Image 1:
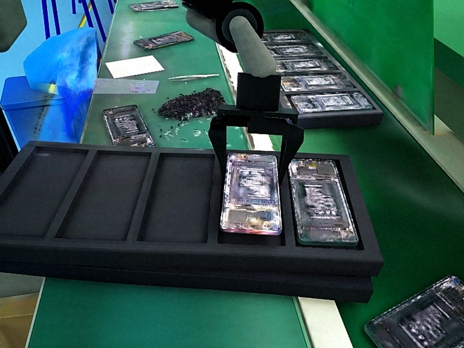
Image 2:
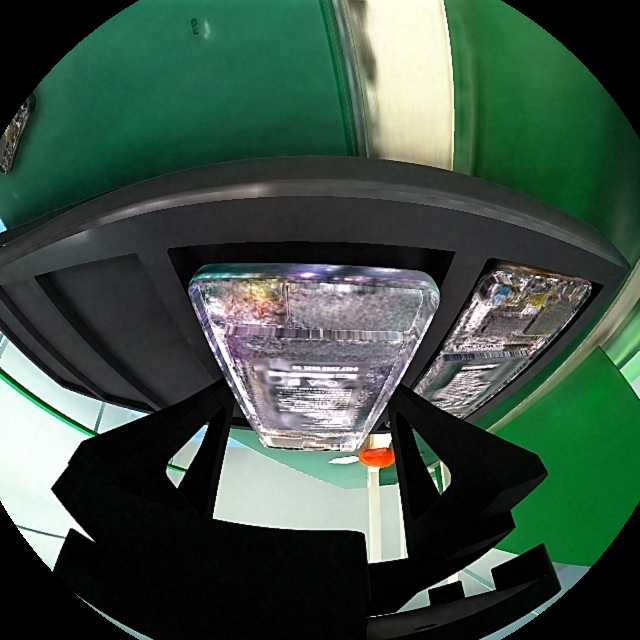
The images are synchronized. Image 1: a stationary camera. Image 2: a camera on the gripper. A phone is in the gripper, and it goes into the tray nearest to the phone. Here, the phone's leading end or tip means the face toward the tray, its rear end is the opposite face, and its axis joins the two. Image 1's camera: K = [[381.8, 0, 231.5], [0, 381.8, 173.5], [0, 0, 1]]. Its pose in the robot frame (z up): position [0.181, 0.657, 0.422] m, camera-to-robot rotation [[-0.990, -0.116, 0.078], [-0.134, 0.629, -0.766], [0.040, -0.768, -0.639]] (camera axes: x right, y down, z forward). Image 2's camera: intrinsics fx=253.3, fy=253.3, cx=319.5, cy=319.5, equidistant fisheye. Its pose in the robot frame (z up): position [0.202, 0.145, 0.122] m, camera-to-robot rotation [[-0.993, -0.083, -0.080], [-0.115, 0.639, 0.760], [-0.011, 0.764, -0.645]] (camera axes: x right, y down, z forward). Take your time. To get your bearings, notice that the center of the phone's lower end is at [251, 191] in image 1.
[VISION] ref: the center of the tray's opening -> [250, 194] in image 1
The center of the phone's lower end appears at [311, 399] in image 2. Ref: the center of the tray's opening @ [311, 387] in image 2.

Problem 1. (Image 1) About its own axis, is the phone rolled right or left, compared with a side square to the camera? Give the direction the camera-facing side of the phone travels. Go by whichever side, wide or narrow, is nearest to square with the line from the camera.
right
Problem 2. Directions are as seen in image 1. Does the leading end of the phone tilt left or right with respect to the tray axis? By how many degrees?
0°
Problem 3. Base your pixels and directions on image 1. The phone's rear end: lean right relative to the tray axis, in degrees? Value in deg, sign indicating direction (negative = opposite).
0
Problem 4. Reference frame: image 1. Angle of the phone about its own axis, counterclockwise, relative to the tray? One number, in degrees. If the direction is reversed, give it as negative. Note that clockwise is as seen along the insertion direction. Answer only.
-1
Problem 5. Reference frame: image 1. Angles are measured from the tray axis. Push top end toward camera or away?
toward
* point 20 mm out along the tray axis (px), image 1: [251, 183]
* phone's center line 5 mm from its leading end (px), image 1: [251, 188]
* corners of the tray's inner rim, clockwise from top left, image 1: [223, 154], [277, 157], [286, 246], [216, 243]
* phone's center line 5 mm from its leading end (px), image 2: [311, 407]
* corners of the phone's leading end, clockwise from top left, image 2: [190, 262], [440, 270], [357, 442], [265, 439]
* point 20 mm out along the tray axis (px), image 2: [310, 423]
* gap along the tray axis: 6.6 mm
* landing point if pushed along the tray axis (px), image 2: [311, 387]
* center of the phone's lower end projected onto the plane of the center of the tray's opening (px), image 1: [250, 194]
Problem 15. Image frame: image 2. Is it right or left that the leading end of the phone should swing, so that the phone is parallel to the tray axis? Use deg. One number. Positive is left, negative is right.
0
